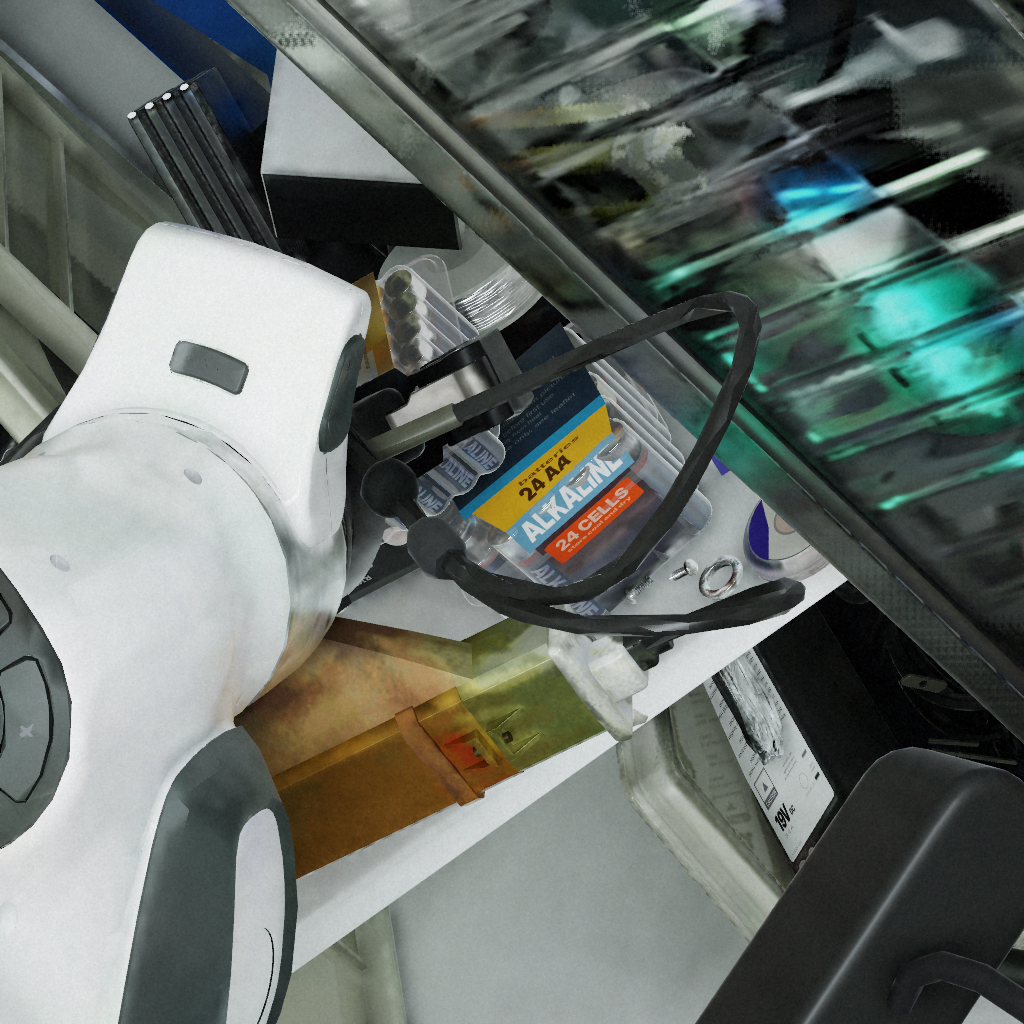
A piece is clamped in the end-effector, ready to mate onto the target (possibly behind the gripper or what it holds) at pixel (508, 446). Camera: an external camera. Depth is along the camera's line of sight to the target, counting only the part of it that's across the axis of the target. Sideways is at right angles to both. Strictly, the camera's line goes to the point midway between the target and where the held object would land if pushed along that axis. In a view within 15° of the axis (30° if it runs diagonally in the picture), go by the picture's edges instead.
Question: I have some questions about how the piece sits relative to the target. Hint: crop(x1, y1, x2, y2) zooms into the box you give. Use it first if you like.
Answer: crop(210, 200, 680, 670)
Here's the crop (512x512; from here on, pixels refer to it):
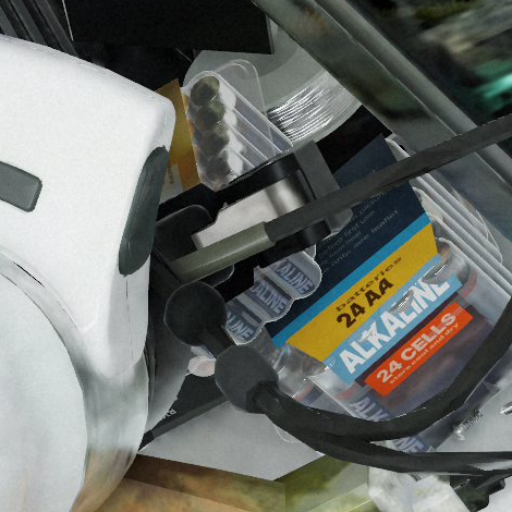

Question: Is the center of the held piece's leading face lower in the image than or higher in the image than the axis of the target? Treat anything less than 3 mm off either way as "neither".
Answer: Lower

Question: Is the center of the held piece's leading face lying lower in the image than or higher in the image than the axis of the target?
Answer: Lower

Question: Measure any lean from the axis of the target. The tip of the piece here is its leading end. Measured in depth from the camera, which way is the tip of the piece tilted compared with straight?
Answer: Away from the camera

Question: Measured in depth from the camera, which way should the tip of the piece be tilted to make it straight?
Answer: Toward the camera

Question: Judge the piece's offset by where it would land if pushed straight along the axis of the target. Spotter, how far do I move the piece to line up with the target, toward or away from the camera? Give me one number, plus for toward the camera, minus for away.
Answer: +4.9 mm

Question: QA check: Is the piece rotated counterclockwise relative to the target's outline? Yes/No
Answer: No

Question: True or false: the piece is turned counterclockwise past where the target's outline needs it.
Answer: False

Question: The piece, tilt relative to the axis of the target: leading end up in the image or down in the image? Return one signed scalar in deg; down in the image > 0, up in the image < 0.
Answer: -0.2
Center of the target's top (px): [325, 268]
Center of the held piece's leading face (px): [233, 257]
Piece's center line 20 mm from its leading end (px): [196, 226]
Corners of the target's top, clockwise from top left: [205, 282], [380, 128], [452, 253], [268, 413]
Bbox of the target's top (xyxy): [205, 128, 452, 413]
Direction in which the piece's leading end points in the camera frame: [0.52, 0.45, 0.73]
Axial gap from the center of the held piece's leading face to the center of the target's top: 0.0239 m
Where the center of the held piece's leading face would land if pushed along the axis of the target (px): [283, 301]
